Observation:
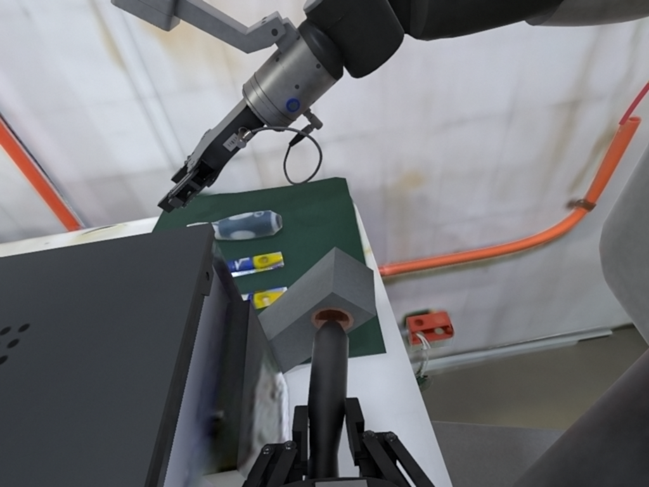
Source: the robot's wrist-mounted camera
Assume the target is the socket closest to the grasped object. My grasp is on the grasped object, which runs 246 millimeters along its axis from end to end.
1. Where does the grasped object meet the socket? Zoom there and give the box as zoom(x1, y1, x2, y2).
zoom(220, 260, 410, 450)
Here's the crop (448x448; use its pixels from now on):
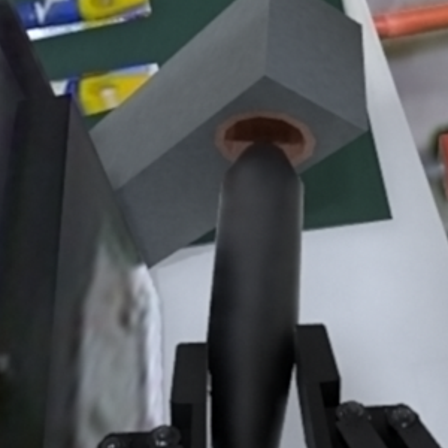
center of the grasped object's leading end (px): (263, 156)
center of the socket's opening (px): (264, 142)
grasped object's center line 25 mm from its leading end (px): (259, 234)
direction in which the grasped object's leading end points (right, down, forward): [0.07, -0.66, 0.75]
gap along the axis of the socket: 1.3 mm
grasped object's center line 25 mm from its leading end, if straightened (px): (259, 234)
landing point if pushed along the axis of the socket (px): (264, 152)

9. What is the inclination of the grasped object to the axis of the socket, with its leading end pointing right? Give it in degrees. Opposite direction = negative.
0

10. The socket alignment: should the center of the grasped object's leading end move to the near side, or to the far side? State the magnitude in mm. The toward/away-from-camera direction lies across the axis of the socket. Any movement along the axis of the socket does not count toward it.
5.4 mm to the near side

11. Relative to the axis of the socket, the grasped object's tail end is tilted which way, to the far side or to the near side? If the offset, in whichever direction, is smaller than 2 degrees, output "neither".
neither
